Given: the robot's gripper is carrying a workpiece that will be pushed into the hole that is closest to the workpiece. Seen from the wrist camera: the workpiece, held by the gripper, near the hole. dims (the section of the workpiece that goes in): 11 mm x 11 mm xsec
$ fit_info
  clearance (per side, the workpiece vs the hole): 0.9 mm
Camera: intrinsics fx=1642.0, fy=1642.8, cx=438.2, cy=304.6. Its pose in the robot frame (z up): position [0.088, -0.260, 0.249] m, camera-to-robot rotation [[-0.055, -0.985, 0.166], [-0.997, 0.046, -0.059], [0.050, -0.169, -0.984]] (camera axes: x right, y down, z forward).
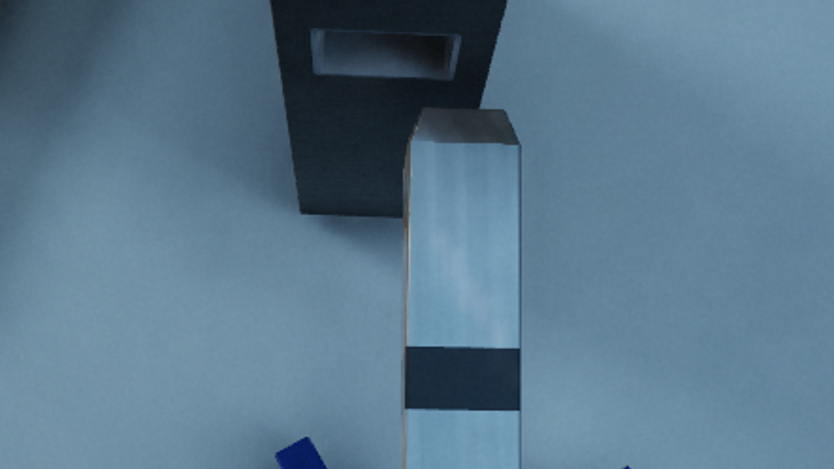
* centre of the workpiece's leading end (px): (460, 119)
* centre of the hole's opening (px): (384, 55)
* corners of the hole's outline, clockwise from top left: (316, 30), (455, 36), (447, 78), (319, 73)
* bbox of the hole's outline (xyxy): [316, 30, 455, 78]
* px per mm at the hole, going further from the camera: 3.3
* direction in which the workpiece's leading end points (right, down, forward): [0.01, -0.98, 0.18]

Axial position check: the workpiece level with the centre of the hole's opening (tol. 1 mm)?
no
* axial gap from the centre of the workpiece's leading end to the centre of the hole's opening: 0.37 cm
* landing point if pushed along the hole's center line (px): (461, 84)
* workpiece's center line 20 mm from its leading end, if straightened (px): (455, 315)

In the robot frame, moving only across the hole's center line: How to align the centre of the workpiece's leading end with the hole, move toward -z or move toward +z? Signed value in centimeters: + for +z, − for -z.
0.80

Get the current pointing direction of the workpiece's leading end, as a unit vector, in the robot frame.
[1.00, -0.06, -0.01]

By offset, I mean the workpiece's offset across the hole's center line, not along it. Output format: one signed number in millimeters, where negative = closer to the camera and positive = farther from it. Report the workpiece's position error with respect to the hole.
8.3

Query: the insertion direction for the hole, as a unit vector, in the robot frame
[1.00, -0.08, 0.00]

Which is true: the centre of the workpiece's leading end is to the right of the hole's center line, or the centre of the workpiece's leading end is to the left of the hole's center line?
right

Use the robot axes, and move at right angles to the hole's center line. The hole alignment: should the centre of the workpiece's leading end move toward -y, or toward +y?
+y

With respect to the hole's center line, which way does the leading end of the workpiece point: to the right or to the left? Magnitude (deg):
1° left

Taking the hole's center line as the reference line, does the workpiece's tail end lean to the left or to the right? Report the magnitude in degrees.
1° right
